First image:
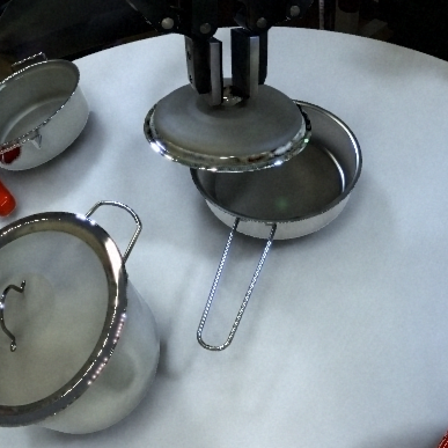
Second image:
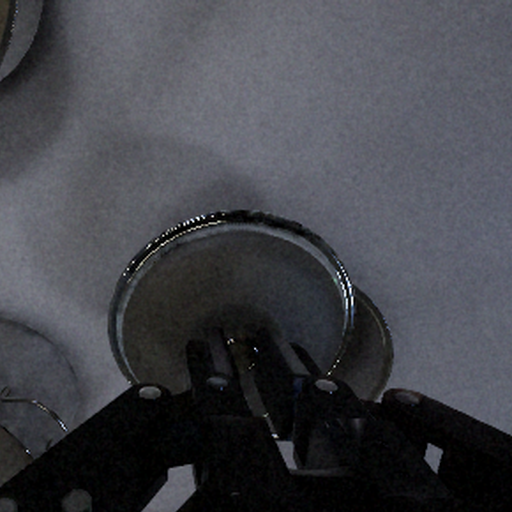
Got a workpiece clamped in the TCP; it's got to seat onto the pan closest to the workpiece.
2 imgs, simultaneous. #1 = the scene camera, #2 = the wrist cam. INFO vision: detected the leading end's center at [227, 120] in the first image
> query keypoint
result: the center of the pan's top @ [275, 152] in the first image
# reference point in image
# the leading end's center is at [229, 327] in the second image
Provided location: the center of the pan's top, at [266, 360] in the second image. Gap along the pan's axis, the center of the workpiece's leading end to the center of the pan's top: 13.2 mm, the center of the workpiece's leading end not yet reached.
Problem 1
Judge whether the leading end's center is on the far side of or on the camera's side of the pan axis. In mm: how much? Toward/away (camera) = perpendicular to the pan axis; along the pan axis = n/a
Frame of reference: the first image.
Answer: Far side, 18 mm
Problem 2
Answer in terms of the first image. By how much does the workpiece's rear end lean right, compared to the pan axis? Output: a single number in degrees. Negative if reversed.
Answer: 9
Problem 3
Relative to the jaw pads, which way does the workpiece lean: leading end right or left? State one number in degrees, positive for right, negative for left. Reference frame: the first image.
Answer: 0
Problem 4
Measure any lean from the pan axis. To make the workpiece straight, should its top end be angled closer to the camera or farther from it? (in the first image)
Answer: It should be angled closer to the camera.
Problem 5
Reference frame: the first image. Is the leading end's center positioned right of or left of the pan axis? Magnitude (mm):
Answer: Left, 24 mm
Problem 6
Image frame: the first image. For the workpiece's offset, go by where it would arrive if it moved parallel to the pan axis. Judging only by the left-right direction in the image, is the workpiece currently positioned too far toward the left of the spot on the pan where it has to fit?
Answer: Yes
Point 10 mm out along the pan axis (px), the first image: [274, 140]
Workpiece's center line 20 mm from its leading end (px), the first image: [228, 90]
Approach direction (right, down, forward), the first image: [0.15, 0.33, 0.93]
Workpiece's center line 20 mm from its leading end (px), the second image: [238, 356]
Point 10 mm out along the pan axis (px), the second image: [266, 376]
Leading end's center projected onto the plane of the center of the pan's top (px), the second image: [230, 309]
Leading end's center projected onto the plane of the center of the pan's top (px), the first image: [230, 136]
